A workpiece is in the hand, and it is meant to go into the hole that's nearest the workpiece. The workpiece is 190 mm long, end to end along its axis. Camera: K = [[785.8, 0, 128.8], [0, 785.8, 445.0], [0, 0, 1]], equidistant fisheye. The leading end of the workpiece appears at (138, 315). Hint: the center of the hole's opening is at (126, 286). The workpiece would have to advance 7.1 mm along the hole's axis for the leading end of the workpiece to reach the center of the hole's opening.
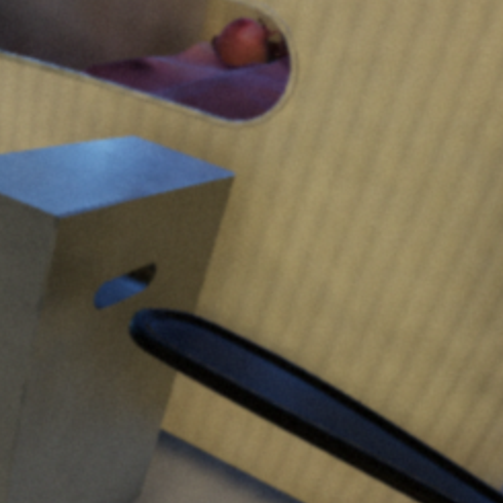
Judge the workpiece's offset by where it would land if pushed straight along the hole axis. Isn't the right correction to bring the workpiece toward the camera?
No
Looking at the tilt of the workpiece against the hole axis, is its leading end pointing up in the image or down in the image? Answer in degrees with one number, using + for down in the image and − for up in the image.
-3
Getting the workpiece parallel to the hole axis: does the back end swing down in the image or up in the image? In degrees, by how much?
3 degrees up
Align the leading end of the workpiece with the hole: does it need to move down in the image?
No
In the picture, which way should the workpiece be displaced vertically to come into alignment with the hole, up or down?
Up
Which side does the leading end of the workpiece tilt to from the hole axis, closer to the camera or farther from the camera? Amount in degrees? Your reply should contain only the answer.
2 degrees farther
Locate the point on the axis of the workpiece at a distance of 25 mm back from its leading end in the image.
(259, 383)
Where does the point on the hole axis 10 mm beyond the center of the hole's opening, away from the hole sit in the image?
(172, 307)
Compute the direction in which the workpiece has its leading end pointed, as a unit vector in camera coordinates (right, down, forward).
[-0.79, -0.50, 0.36]
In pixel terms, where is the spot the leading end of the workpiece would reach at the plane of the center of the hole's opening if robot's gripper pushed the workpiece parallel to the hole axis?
(105, 299)
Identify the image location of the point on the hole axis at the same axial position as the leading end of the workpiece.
(158, 301)
